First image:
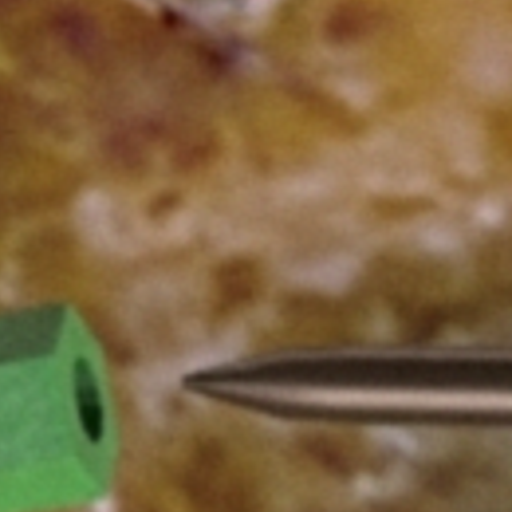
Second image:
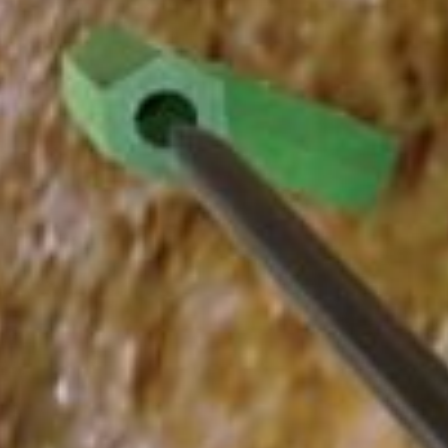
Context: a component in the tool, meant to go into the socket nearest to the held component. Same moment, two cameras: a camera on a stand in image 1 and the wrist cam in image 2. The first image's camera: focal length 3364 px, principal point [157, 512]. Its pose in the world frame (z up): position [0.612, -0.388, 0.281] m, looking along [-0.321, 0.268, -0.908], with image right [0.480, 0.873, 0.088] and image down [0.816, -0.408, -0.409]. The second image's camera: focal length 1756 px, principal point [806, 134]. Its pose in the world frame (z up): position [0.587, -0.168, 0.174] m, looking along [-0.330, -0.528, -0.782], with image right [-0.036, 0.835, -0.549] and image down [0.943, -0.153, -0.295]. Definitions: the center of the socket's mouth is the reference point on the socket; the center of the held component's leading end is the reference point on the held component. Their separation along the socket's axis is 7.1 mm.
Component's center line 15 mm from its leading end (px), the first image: [393, 386]
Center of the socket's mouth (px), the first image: [88, 399]
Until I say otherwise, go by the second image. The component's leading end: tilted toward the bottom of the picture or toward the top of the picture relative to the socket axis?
Up
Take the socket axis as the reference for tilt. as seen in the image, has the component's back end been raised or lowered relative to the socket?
it's been lowered.
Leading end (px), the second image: [176, 128]
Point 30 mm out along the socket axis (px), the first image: [496, 321]
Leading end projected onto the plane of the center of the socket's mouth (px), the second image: [166, 120]
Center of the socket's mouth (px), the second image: [166, 119]
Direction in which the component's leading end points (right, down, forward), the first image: [-0.99, -0.02, 0.12]
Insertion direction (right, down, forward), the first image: [-0.95, 0.17, 0.26]
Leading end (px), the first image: [183, 382]
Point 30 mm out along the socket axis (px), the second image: [213, 160]
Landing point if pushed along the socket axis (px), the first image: [88, 400]
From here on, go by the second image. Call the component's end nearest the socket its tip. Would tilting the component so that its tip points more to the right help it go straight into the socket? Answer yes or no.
yes
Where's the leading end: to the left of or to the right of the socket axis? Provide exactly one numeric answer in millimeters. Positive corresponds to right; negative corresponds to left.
0.0
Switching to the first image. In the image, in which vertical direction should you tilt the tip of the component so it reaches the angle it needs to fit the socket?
Down
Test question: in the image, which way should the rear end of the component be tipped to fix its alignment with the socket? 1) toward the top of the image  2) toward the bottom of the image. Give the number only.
1
